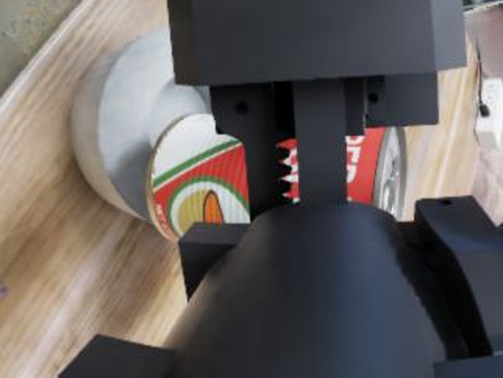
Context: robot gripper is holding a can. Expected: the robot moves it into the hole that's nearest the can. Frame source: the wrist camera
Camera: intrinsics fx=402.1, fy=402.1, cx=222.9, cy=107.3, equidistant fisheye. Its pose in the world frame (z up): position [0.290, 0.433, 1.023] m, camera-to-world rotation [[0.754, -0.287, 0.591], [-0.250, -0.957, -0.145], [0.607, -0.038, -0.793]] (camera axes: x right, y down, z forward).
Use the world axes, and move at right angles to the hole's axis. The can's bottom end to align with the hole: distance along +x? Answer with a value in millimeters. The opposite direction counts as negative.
31.4
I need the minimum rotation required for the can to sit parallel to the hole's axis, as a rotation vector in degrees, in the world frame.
[-8, -17, 0]
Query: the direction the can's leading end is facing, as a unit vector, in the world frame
[-0.29, 0.14, -0.95]
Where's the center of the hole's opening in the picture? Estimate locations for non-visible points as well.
(199, 126)
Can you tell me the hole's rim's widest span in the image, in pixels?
112 px
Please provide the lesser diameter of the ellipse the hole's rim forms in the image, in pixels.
93 px
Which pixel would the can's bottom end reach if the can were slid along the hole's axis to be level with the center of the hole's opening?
(164, 173)
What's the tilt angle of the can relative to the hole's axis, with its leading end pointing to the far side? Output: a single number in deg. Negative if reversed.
-19
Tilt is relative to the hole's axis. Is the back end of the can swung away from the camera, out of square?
Yes
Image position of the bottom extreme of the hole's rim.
(194, 182)
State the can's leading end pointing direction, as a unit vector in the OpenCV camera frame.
[-0.83, -0.01, 0.56]
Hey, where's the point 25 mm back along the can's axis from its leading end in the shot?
(232, 184)
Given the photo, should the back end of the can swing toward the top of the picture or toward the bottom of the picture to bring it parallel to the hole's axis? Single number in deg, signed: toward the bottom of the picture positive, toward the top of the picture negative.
0
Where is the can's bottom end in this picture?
(191, 178)
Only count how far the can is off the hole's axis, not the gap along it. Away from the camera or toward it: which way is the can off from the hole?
toward
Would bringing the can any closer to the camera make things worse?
Yes
